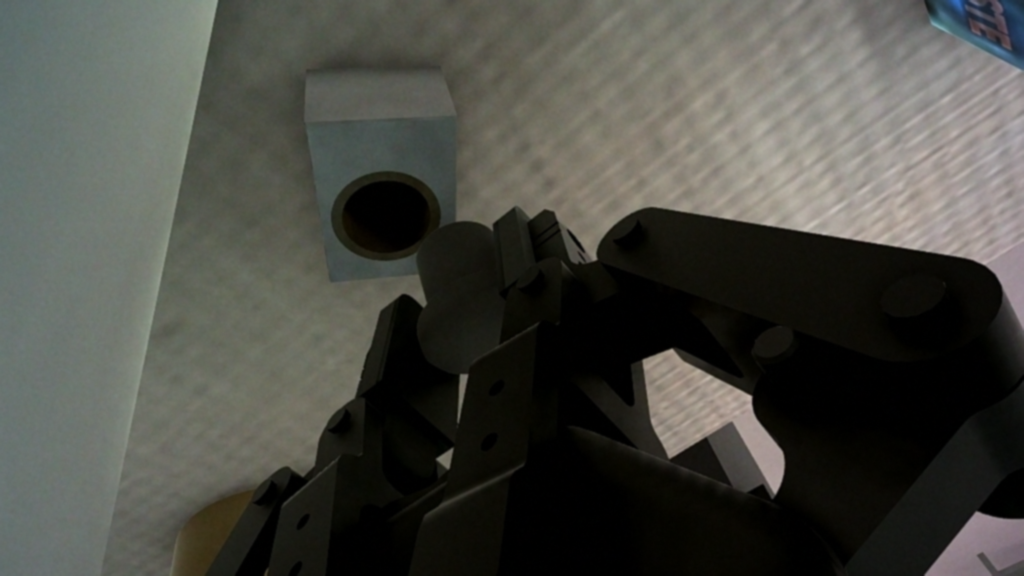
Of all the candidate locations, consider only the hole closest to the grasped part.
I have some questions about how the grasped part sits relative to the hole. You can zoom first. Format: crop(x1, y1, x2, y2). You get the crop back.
crop(330, 20, 630, 320)
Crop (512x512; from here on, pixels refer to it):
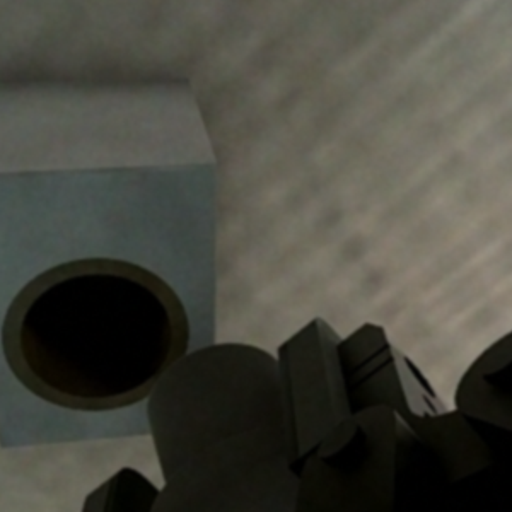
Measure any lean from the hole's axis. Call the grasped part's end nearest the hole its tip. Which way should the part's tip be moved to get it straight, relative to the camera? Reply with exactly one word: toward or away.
away
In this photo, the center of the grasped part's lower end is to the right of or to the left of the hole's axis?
Right
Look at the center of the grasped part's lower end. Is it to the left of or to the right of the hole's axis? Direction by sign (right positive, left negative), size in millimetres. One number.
16
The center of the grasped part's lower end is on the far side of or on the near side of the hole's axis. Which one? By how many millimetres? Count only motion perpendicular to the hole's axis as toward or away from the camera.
Far side, 2 mm
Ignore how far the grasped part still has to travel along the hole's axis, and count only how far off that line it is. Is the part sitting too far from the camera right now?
Yes
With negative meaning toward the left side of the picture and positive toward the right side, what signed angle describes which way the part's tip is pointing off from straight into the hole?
-5°
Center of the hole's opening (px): (97, 338)
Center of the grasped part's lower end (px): (215, 394)
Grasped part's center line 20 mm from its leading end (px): (254, 494)
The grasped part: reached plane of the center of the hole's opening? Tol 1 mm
No
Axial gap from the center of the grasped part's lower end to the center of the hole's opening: 16 mm
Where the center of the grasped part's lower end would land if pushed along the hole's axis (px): (200, 333)
